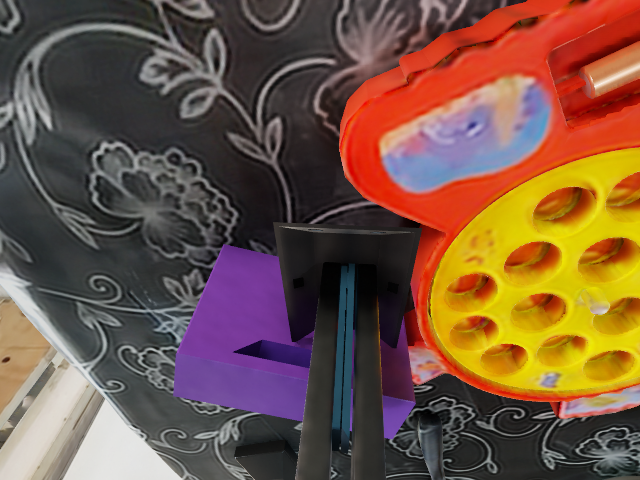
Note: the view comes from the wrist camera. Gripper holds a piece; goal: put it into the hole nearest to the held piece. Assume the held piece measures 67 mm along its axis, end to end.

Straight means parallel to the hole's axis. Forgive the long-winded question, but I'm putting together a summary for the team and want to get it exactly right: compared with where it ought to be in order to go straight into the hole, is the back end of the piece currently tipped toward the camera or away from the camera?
Toward

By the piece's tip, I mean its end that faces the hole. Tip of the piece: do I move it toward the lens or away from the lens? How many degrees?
Toward the lens, 15°

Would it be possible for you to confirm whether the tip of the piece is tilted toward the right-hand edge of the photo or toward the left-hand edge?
It is tilted toward the right-hand edge.

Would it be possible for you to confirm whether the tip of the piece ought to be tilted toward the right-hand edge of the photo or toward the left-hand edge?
It ought to be tilted toward the left-hand edge.

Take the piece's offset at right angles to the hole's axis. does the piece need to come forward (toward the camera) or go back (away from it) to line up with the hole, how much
forward, 12.8 mm

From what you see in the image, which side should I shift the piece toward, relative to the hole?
The left

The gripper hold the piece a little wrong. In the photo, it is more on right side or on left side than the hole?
Right side
